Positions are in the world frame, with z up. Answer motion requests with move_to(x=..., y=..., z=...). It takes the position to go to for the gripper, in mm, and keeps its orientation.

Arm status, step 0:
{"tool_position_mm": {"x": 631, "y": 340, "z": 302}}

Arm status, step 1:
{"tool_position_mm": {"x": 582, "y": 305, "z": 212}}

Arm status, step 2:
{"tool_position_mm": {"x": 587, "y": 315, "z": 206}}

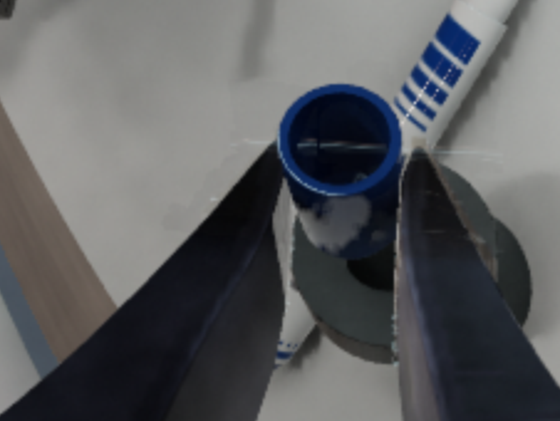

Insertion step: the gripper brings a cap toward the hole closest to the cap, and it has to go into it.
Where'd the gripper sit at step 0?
{"x": 631, "y": 340, "z": 302}
